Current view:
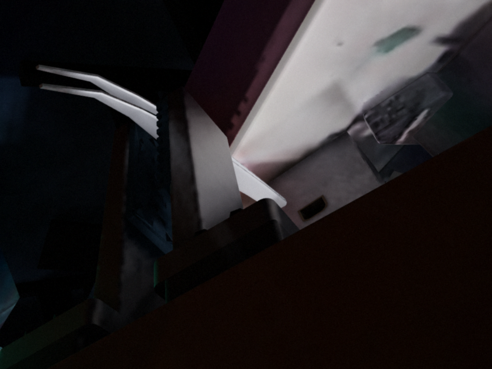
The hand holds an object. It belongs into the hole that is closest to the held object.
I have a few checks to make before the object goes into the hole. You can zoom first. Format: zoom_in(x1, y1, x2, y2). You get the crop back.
zoom_in(240, 160, 360, 280)
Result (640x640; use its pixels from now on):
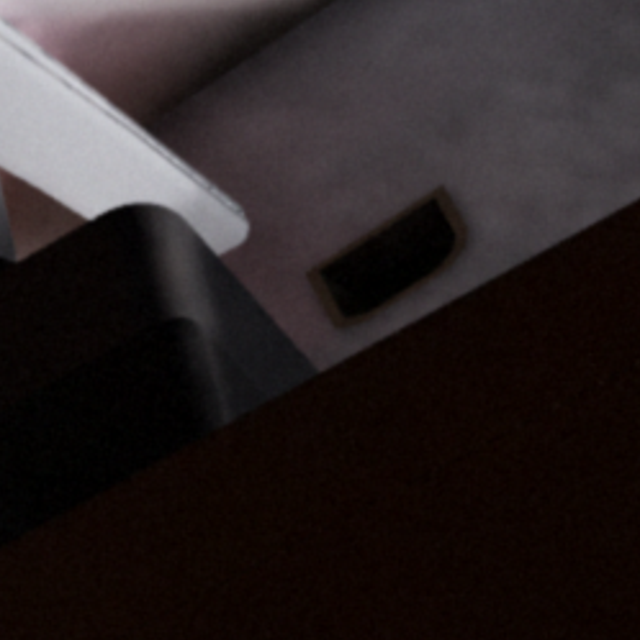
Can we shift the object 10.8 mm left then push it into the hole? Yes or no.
No. That move goes the wrong way. Turn the object 6 degrees counterclockwise, as seen from its back end. Move the object 10.8 mm right. Then push it straight in.
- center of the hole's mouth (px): (391, 261)
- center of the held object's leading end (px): (213, 245)
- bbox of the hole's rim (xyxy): [318, 201, 454, 316]
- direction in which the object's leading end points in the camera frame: [0.44, 0.28, 0.85]
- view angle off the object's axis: 27 degrees
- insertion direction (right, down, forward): [0.45, 0.30, 0.84]
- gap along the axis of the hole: 12.8 mm
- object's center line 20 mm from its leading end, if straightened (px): (109, 176)
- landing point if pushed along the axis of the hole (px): (272, 285)
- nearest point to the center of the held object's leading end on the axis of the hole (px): (335, 220)
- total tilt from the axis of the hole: 2 degrees
